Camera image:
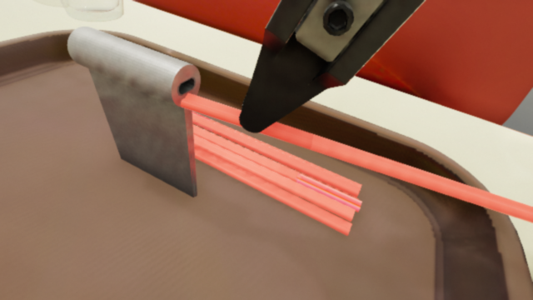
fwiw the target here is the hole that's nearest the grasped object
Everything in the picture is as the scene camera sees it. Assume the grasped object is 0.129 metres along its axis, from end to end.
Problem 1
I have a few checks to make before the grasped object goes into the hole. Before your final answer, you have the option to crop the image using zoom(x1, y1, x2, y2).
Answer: zoom(160, 40, 260, 140)
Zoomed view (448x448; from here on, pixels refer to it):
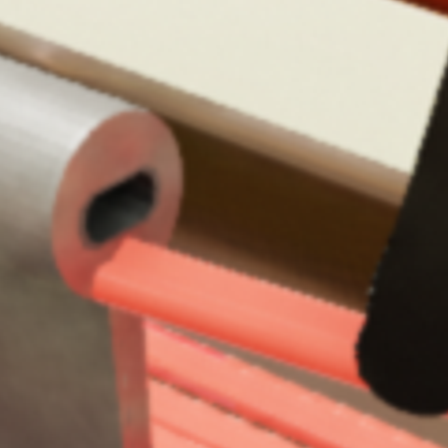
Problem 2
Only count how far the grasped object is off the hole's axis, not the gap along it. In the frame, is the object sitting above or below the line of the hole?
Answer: Below
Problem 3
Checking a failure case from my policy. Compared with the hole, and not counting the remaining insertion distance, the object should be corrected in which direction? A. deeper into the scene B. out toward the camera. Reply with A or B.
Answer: A
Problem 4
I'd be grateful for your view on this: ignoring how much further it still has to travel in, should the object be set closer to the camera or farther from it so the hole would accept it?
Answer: farther
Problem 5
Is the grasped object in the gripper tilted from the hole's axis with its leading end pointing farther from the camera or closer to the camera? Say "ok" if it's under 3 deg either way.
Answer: closer
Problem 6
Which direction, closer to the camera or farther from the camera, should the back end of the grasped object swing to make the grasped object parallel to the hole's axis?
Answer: closer
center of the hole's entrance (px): [121, 207]
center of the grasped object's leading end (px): [112, 268]
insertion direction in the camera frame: [-0.88, -0.38, 0.27]
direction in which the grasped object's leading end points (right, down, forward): [-0.95, -0.31, 0.00]
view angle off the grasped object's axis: 71 deg
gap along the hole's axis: 1.6 mm
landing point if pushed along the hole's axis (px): [95, 261]
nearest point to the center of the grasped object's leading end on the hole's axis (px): [138, 214]
